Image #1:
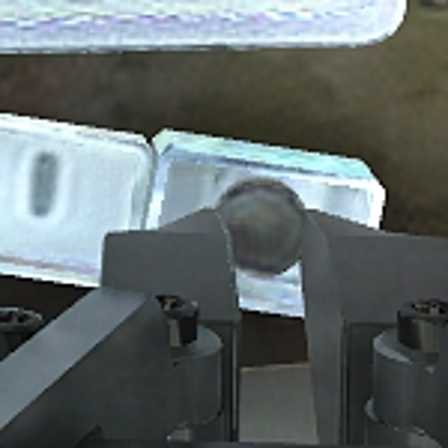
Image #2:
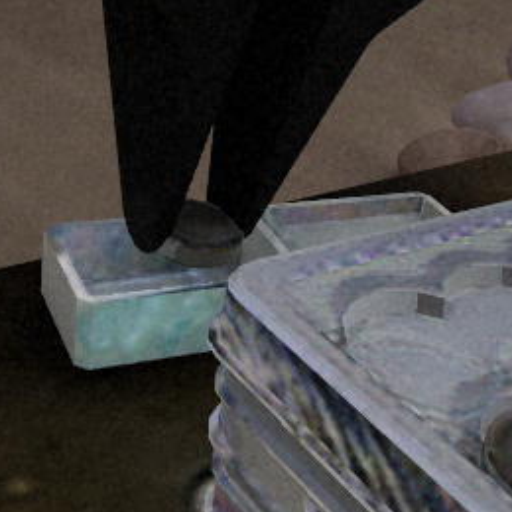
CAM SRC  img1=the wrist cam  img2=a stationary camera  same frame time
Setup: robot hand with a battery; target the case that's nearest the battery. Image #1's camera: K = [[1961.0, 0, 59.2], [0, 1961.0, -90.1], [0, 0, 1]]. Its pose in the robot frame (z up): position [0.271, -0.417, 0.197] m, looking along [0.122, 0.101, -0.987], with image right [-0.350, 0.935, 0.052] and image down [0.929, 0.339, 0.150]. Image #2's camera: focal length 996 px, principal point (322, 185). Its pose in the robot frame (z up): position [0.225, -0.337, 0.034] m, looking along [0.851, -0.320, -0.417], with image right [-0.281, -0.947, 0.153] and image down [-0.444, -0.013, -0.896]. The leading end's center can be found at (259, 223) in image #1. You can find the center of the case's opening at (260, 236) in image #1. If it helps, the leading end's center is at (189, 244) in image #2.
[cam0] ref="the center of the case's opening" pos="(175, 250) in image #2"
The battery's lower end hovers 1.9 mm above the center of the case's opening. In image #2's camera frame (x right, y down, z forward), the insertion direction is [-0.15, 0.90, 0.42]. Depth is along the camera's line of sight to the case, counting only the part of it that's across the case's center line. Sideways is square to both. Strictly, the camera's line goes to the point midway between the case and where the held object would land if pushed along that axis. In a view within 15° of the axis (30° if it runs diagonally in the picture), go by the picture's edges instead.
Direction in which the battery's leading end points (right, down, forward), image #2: [-0.30, 0.86, 0.42]
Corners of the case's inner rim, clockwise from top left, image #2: (54, 228), (245, 211), (296, 272), (89, 297)
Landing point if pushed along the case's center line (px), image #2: (188, 258)
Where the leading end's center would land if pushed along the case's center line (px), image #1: (256, 218)
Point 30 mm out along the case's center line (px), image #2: (201, 3)
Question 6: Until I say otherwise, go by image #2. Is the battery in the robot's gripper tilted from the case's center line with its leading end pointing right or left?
Left
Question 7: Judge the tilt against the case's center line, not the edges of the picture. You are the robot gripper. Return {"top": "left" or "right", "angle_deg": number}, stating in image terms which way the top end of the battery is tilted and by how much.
{"top": "right", "angle_deg": 8}
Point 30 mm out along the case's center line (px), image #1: (305, 328)
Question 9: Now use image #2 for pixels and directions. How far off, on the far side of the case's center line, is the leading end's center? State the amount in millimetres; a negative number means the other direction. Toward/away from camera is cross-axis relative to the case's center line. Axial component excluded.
-1.6
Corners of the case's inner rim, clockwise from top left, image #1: (169, 158), (374, 190), (349, 314), (146, 283)
